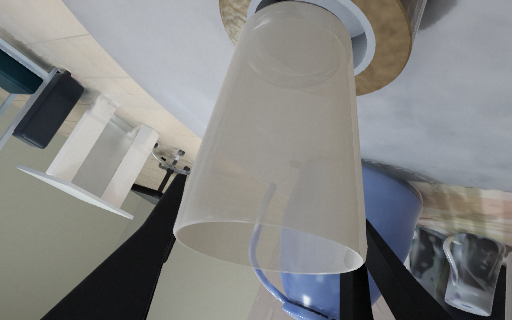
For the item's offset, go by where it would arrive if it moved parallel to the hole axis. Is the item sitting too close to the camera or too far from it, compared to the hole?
Too close

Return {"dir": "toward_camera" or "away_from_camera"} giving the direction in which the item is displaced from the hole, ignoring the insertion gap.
{"dir": "toward_camera"}

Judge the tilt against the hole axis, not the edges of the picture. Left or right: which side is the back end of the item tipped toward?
Right

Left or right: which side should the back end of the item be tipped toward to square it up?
Left

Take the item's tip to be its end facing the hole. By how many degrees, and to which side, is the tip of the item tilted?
12.2° to the left

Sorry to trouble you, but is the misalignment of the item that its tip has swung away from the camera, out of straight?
Yes

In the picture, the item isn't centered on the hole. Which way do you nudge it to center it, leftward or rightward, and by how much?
Rightward, 4.6 mm

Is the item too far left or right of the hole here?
left

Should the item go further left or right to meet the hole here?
right
